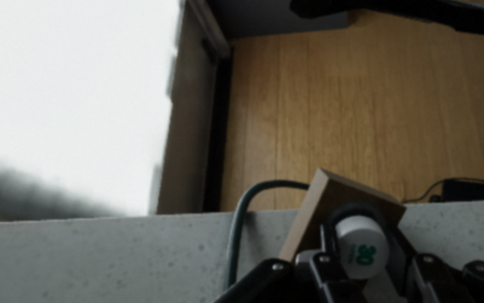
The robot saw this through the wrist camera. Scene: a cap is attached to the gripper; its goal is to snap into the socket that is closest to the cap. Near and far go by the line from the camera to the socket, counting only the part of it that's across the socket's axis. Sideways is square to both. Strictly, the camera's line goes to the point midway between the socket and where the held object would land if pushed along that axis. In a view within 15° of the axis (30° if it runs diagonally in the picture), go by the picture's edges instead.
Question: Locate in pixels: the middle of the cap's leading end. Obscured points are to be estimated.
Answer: (356, 240)
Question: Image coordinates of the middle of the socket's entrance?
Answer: (353, 234)
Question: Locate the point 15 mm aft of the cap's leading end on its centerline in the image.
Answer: (361, 254)
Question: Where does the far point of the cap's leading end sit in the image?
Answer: (370, 260)
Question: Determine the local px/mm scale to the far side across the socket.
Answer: 1.5
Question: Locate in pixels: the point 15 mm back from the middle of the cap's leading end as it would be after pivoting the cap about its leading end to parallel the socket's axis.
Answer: (367, 255)
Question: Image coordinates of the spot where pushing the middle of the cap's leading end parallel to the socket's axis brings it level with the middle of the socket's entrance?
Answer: (353, 237)
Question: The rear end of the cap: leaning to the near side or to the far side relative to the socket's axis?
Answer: Near side
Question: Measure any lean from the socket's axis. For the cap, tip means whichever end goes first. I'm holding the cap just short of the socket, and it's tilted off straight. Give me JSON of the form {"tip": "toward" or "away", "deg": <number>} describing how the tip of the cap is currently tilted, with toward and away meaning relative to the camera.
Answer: {"tip": "away", "deg": 10}
